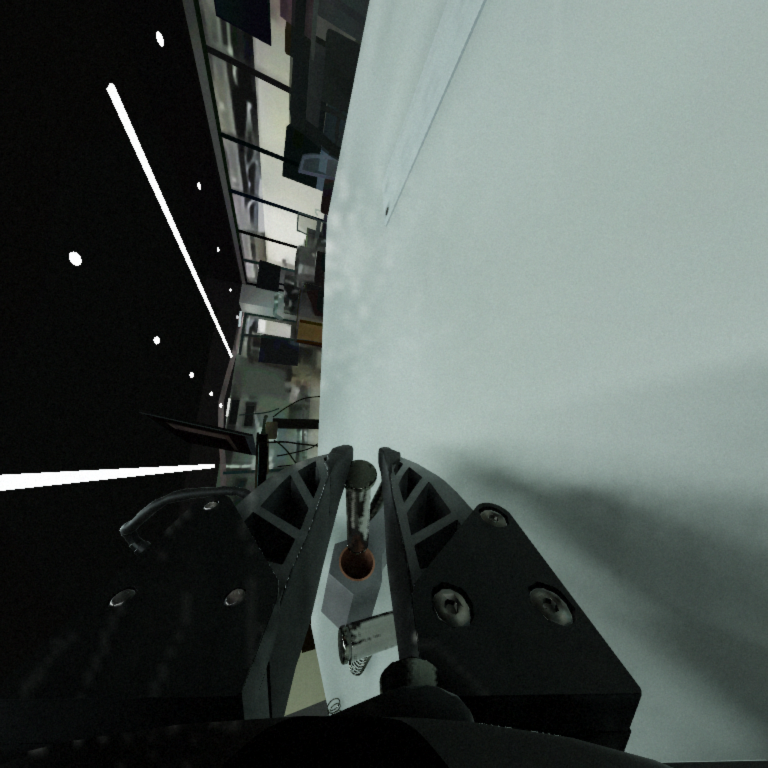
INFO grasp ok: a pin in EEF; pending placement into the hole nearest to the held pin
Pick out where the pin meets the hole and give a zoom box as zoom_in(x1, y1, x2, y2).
zoom_in(290, 480, 420, 610)
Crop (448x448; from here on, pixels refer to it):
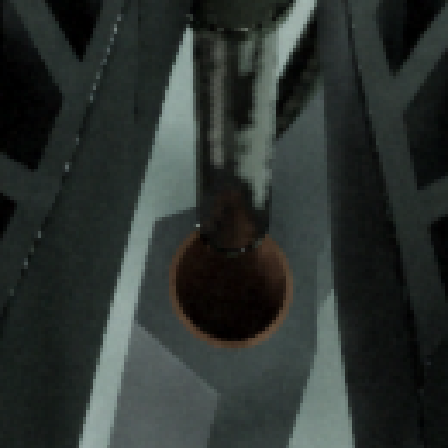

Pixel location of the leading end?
(233, 220)

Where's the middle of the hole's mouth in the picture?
(231, 280)

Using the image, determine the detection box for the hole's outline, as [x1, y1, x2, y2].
[175, 227, 286, 341]

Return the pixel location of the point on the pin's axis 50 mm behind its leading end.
(236, 19)

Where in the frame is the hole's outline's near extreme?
(217, 339)

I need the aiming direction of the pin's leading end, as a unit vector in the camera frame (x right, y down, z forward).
[-0.06, 0.87, 0.49]

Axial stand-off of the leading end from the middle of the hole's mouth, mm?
4.0 mm

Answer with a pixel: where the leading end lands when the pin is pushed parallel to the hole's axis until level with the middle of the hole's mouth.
(229, 238)

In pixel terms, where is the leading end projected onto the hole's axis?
(235, 262)

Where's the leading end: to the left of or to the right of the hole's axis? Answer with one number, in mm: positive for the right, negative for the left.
-1.8

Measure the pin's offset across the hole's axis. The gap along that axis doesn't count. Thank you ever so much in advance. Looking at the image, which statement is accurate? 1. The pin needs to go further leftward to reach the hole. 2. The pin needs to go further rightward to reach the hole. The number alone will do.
2

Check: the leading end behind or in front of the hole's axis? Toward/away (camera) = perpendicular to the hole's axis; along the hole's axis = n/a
behind

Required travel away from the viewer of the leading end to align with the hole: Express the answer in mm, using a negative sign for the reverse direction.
-6.6

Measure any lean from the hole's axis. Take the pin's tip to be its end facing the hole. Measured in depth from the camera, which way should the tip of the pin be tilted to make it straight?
Toward the camera

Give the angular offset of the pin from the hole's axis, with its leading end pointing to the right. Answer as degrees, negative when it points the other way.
7

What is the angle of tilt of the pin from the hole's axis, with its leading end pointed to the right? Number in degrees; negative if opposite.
7
